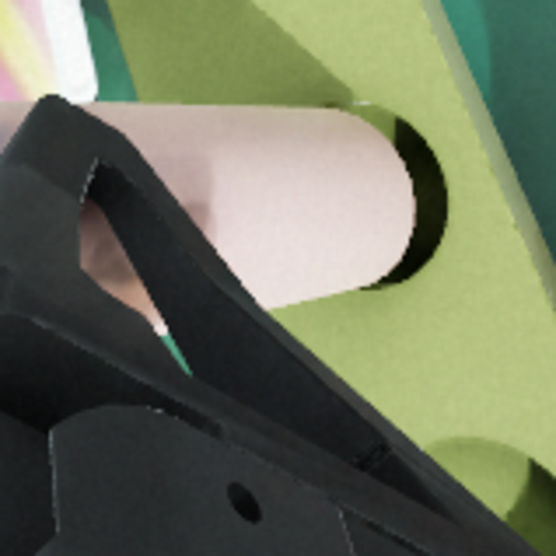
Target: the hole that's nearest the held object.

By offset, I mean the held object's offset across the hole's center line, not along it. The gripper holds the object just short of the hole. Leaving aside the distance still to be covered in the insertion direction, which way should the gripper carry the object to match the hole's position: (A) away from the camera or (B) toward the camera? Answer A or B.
B

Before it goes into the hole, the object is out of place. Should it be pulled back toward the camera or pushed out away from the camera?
Pulled back

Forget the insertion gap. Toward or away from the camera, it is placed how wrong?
Too far away from the camera

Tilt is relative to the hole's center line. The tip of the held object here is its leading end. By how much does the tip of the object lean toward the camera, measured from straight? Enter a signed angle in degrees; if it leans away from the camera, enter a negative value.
9°
